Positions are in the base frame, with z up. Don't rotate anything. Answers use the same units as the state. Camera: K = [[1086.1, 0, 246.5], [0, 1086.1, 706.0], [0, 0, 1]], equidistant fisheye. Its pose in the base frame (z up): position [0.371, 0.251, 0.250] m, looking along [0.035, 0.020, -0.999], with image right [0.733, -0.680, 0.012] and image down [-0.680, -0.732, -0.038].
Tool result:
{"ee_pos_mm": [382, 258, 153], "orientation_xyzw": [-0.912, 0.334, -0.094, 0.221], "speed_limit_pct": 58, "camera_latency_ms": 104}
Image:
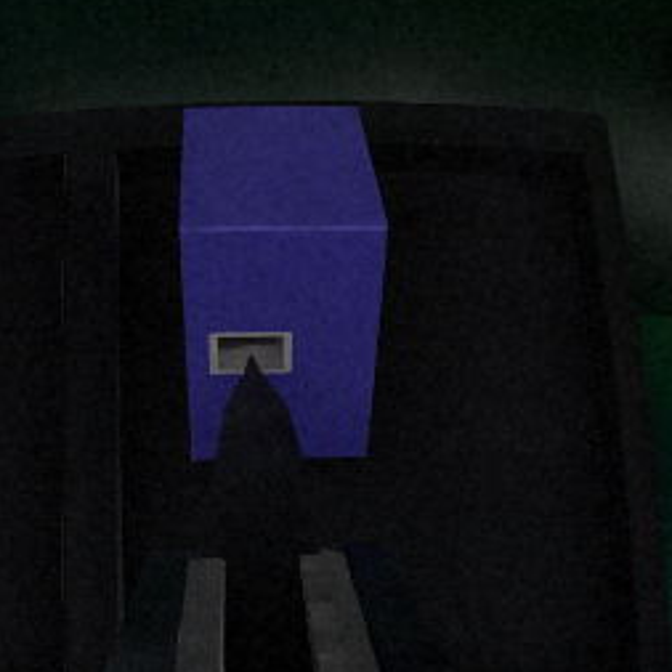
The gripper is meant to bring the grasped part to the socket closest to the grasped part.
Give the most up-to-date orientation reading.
[-0.912, 0.334, -0.094, 0.221]

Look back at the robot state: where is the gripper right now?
[382, 258, 153]
